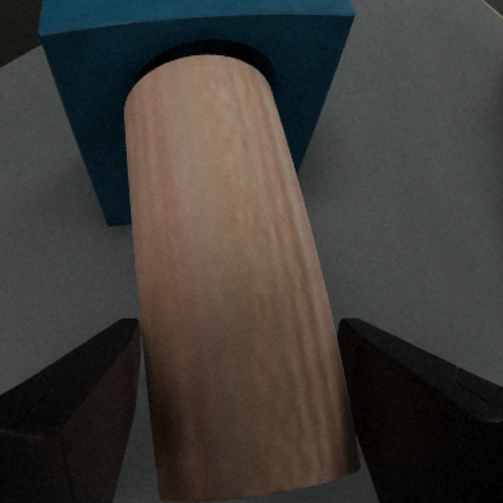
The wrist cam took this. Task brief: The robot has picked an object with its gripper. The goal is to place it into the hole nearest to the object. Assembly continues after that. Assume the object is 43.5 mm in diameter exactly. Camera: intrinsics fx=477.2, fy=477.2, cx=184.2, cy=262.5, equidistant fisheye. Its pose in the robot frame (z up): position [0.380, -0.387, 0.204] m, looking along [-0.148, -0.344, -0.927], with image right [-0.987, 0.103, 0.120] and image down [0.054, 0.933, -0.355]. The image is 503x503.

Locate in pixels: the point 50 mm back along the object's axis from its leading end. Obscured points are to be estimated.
(226, 265)
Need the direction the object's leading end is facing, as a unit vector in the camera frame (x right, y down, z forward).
[-0.12, -0.91, 0.40]
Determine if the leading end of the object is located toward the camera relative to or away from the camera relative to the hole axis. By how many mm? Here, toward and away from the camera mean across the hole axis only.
toward, 2 mm
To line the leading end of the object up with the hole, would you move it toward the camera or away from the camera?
away
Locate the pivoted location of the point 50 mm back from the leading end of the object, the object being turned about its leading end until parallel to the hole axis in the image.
(222, 270)
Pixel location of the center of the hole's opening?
(205, 92)
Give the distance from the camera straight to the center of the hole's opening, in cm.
14.8 cm
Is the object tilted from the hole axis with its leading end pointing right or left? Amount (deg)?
left, 1°
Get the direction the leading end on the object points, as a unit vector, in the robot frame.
[0.01, -1.00, -0.06]
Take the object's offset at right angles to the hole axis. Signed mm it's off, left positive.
3 mm
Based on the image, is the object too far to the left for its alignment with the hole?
Yes
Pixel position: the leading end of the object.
(198, 109)
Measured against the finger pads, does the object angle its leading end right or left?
left
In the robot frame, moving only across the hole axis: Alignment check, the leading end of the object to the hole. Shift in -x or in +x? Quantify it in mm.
-x, 3 mm
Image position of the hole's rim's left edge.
(133, 104)
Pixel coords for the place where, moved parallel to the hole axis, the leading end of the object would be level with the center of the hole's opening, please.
(195, 89)
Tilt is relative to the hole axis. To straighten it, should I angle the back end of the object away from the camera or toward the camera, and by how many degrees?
Away from the camera, 3 degrees
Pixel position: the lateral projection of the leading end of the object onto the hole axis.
(208, 112)
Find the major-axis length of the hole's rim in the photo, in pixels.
148 px
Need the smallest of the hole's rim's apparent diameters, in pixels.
94 px
